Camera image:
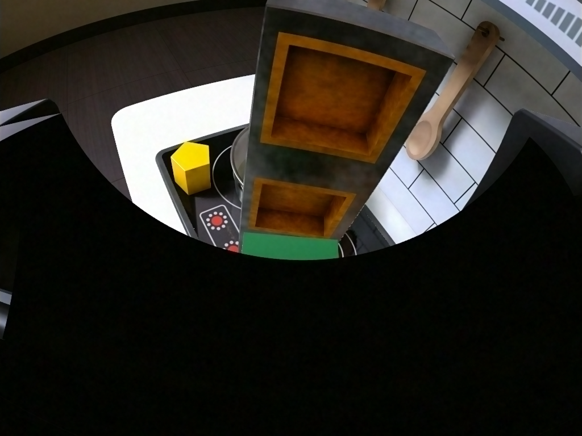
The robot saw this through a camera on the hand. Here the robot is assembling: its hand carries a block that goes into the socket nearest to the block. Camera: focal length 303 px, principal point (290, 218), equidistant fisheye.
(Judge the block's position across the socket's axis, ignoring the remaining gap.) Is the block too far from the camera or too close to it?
Too close to the camera, by 4.3 mm.
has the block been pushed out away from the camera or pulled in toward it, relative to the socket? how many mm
pulled in toward the camera, 4.3 mm
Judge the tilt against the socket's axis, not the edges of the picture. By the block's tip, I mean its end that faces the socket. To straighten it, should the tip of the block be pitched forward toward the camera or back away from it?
The tip should be pitched back away from the camera.
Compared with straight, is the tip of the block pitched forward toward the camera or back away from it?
The tip is pitched forward toward the camera.
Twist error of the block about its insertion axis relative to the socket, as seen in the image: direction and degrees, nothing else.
counterclockwise 4°
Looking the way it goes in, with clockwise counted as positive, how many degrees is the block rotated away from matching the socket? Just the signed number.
-4
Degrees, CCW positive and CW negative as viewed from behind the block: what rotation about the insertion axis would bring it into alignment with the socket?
-4°
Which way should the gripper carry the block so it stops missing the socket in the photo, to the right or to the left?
It should carry it to the right.
